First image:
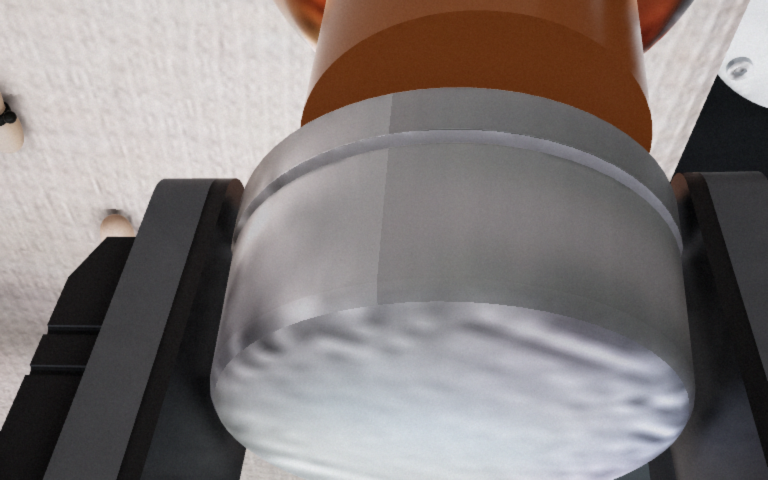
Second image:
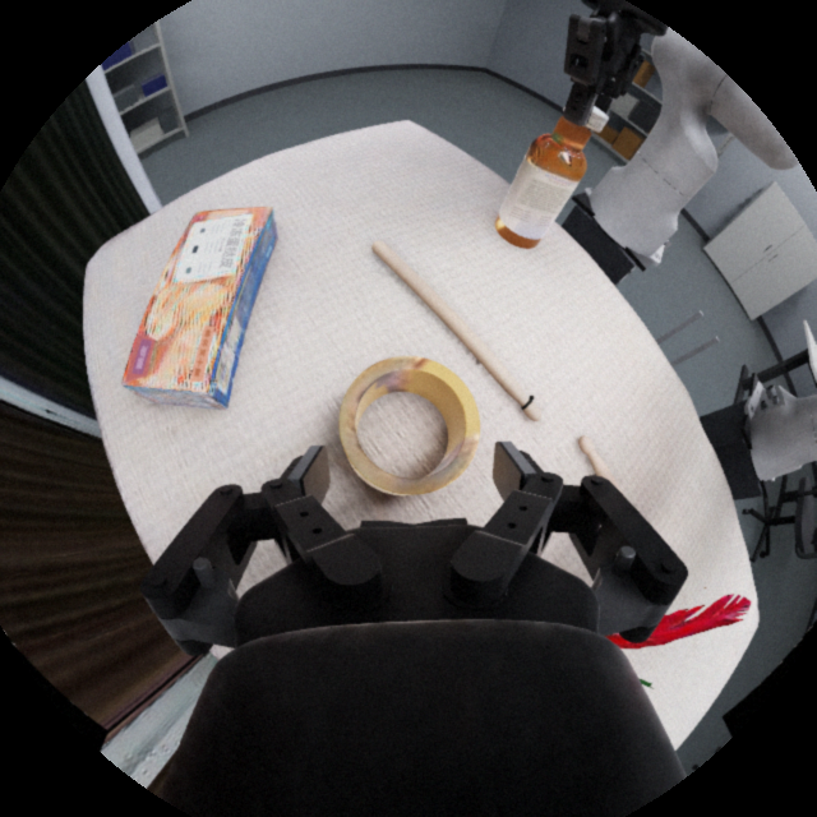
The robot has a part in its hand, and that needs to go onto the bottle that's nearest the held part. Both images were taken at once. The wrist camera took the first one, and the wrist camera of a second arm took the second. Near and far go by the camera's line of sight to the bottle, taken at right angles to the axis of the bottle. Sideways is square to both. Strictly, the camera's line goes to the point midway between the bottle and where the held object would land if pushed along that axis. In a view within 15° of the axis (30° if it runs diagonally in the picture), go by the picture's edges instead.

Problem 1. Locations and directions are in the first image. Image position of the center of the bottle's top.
(472, 152)

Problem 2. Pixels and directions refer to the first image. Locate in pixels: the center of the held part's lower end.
(453, 240)

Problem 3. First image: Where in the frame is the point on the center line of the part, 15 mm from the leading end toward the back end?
(453, 383)

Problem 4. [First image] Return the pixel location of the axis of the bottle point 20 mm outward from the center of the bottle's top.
(472, 325)

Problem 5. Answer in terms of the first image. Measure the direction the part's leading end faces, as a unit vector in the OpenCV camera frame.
[0.05, -0.81, 0.58]

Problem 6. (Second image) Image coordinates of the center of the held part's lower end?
(581, 120)

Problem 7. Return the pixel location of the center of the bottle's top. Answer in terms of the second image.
(576, 125)

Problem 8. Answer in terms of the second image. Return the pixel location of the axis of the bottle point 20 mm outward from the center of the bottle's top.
(584, 110)

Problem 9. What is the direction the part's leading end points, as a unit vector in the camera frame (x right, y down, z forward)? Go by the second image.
[-0.17, 0.26, 0.95]

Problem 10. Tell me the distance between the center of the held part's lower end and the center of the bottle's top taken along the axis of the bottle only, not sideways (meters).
0.009 m

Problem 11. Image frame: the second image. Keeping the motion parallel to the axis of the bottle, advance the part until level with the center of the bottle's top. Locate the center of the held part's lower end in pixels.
(578, 126)

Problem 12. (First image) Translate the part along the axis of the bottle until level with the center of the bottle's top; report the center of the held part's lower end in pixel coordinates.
(455, 173)

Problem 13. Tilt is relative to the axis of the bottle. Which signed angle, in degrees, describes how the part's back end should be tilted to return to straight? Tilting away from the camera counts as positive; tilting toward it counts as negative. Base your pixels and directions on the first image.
-2°

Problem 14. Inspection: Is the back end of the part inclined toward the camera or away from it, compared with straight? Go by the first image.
The back end is inclined 2° away from the camera.

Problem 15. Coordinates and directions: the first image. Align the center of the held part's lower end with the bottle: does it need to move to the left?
no

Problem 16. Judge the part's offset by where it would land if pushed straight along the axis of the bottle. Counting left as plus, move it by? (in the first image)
-2 mm

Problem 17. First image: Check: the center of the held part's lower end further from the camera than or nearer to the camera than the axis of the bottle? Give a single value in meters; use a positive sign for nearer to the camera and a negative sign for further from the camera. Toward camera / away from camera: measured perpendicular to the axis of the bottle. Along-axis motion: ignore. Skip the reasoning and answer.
-0.003

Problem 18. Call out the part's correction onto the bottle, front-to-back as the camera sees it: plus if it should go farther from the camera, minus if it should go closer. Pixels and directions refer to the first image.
-3 mm

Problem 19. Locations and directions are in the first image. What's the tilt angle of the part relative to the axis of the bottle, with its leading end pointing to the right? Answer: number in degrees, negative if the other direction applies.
-1
